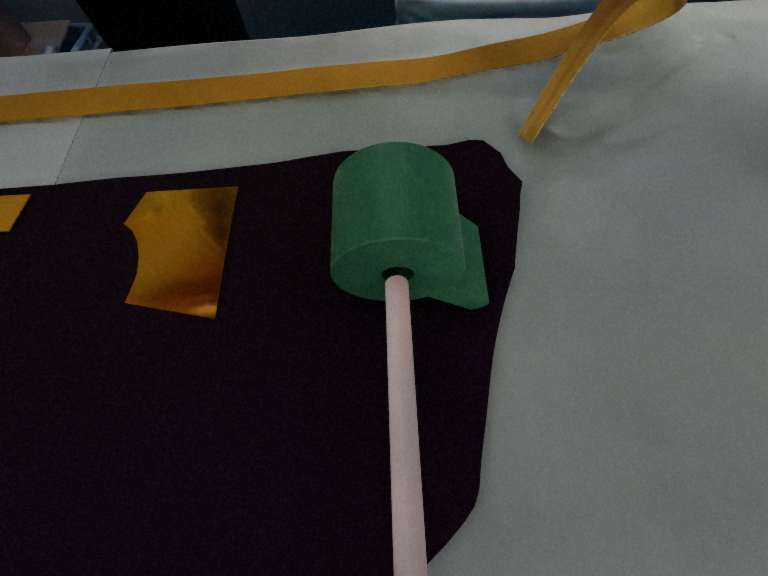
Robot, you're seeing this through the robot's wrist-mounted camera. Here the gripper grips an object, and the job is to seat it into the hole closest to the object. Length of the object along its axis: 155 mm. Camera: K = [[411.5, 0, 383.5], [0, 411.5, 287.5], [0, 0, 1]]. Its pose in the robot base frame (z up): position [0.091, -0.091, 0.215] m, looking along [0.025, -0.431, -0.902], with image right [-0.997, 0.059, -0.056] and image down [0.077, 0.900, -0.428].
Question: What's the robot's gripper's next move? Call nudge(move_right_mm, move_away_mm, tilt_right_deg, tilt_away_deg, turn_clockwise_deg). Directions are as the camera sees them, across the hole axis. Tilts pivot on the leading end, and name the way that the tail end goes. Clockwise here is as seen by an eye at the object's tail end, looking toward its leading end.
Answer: nudge(0.5, -0.1, 0, 7, 0)

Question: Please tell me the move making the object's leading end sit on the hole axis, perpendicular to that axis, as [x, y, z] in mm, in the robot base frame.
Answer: [-0.5, 0.0, 0.1]

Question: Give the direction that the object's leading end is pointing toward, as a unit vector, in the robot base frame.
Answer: [-0.03, -0.99, -0.12]
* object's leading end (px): [396, 280]
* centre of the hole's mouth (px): [397, 274]
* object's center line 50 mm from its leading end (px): [403, 416]
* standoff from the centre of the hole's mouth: 2.3 mm
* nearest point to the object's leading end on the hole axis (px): [397, 280]
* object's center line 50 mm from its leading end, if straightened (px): [402, 420]
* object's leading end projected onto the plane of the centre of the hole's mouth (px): [396, 274]
